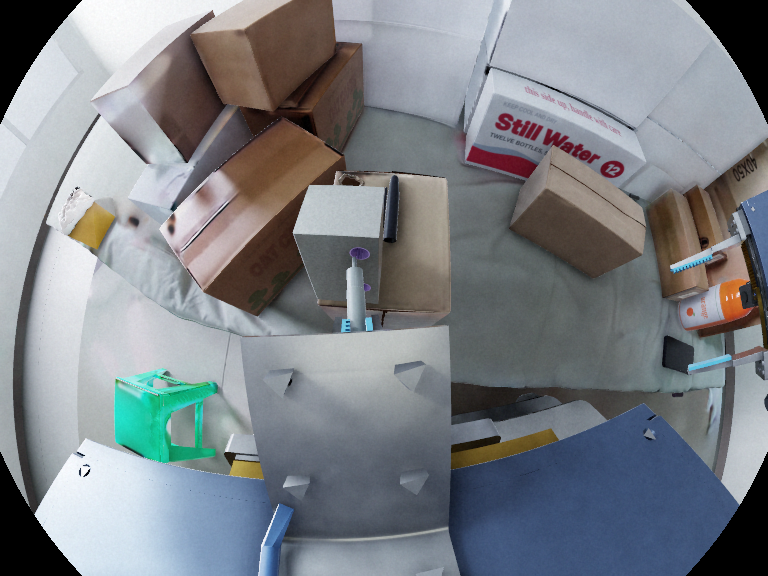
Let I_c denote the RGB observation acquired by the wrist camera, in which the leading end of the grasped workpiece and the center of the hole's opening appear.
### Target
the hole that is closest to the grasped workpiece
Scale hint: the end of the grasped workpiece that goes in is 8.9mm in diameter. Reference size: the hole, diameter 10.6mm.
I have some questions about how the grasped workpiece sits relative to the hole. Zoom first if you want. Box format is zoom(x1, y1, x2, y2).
zoom(310, 220, 410, 320)
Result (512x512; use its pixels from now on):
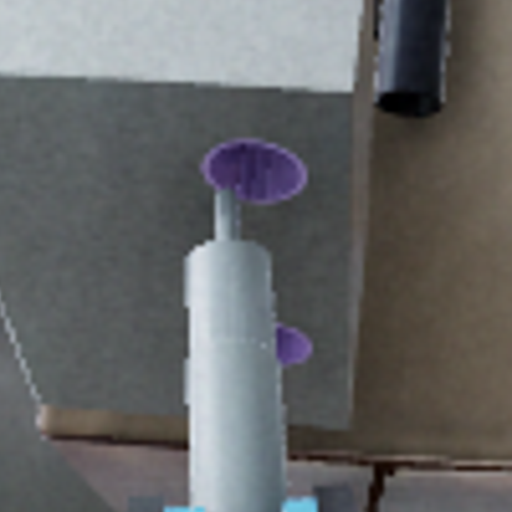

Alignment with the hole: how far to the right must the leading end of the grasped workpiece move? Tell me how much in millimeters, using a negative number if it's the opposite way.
3

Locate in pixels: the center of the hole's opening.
(254, 172)

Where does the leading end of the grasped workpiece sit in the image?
(225, 189)

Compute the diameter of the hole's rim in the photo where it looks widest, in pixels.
94

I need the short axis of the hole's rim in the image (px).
54

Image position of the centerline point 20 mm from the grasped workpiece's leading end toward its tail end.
(232, 346)

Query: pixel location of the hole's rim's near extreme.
(259, 144)

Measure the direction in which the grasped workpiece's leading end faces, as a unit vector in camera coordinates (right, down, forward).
[-0.09, -0.88, 0.47]

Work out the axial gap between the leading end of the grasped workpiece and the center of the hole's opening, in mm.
3

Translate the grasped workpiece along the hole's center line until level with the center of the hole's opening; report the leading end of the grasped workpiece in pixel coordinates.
(229, 165)
